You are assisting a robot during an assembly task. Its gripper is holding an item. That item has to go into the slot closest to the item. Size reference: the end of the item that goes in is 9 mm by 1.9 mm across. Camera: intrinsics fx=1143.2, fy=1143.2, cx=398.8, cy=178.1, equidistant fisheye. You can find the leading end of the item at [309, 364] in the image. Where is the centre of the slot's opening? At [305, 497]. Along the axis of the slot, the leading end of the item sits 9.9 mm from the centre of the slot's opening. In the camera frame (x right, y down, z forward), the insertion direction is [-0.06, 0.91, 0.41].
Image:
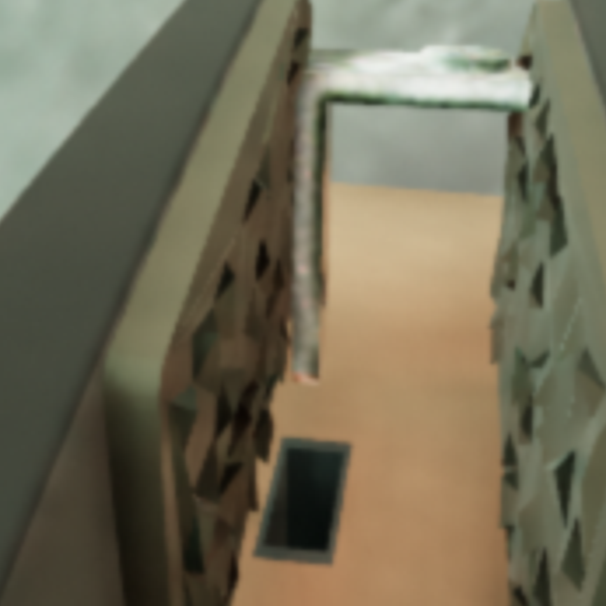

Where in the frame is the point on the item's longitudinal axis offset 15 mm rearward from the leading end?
[314, 163]
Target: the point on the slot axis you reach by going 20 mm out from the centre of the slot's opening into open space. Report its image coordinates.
[311, 261]
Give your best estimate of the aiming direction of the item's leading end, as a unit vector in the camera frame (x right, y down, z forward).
[-0.05, 0.96, 0.28]
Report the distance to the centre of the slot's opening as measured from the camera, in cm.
8.6 cm
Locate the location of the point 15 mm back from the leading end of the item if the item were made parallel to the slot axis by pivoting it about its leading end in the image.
[315, 173]
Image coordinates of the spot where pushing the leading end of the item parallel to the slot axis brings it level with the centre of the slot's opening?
[307, 471]
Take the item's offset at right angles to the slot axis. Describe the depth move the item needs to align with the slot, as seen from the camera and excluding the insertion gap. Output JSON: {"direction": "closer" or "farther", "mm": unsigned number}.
{"direction": "closer", "mm": 3.1}
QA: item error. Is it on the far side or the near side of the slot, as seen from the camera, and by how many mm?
Far side, 3.1 mm
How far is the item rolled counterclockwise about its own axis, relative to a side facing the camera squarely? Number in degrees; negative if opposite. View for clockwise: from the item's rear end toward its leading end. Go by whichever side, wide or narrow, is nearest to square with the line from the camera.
-4
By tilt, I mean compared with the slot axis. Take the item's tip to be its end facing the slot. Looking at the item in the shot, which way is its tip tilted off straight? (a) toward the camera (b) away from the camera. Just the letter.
a
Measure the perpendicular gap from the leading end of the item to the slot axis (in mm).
3.1 mm
